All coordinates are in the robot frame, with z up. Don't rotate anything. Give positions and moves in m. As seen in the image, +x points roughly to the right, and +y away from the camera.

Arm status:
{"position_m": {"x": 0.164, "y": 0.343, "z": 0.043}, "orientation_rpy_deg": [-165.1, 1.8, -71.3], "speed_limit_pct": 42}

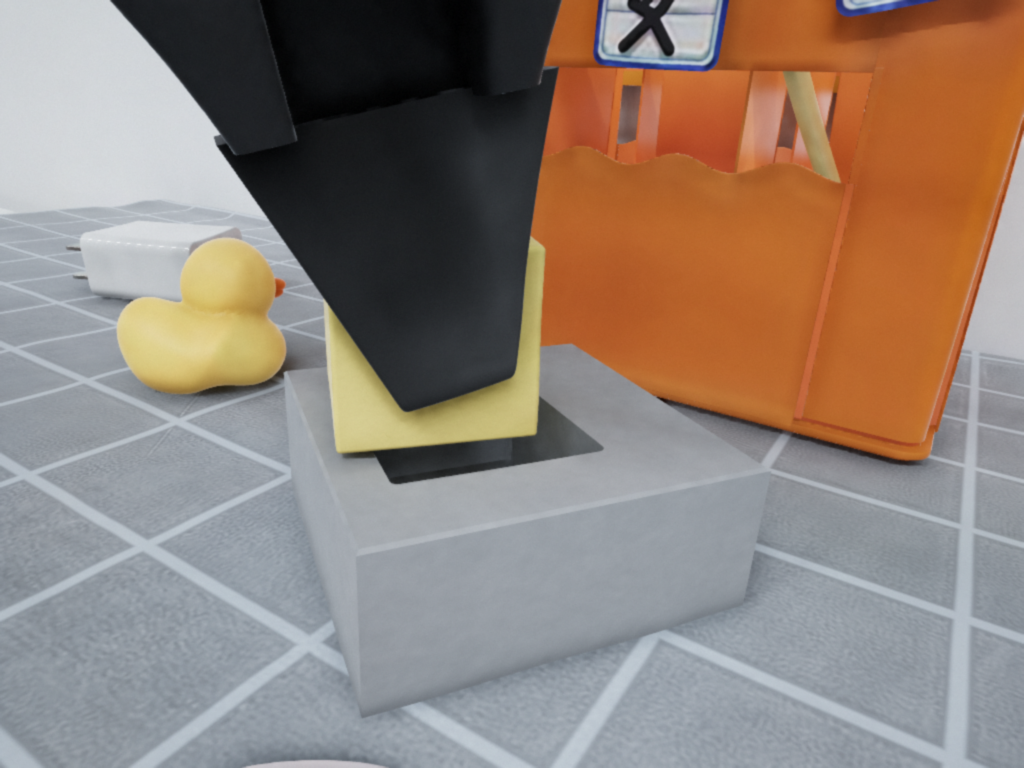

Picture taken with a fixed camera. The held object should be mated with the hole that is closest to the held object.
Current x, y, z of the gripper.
{"x": 0.164, "y": 0.343, "z": 0.043}
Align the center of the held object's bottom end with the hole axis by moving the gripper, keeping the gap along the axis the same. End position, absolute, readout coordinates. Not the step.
{"x": 0.172, "y": 0.341, "z": 0.043}
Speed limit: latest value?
42%
